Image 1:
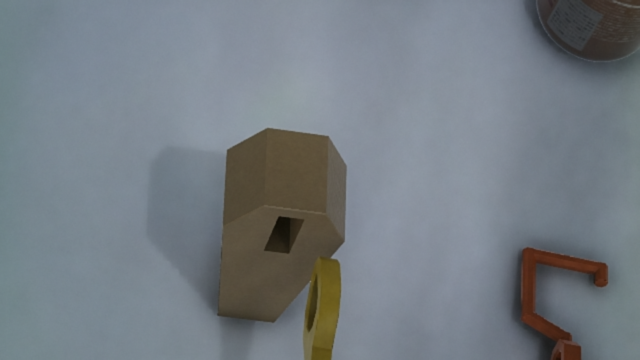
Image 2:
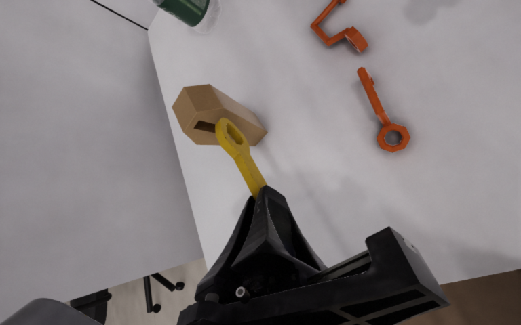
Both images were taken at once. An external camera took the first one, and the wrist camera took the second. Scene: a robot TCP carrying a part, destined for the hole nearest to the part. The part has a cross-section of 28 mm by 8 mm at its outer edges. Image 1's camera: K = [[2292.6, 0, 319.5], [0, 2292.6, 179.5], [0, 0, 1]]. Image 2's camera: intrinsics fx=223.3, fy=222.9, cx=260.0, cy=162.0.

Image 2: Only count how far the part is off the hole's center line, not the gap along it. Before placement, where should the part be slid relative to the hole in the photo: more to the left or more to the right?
It should be slid more to the left.

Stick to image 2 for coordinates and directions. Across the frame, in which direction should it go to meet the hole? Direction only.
left

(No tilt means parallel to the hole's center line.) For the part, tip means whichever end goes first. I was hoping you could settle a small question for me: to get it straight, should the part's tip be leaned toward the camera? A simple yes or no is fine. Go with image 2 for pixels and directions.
No

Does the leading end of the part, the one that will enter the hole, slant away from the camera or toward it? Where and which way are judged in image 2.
toward

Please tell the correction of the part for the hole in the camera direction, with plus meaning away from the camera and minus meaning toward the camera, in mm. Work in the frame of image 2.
+11 mm

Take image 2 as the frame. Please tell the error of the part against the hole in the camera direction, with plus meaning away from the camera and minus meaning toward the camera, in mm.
-11 mm

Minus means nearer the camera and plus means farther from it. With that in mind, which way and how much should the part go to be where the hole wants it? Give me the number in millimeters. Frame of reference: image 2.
+11 mm
